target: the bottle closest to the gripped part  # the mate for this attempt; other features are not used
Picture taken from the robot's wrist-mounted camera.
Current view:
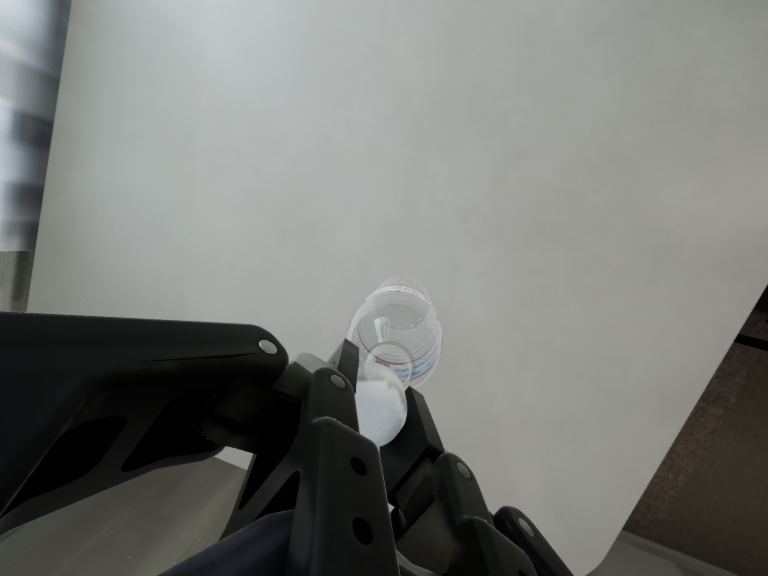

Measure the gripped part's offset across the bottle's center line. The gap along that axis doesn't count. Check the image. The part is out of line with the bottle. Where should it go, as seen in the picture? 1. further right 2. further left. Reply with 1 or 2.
1

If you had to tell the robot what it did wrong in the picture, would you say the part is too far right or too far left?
I'd say it's too far left.

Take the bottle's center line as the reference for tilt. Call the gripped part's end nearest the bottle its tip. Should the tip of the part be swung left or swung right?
It should be swung right.

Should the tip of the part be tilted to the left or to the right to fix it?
The tip should be tilted to the right.

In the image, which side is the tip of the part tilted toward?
Left

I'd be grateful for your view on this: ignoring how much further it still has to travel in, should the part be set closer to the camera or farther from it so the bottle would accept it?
farther
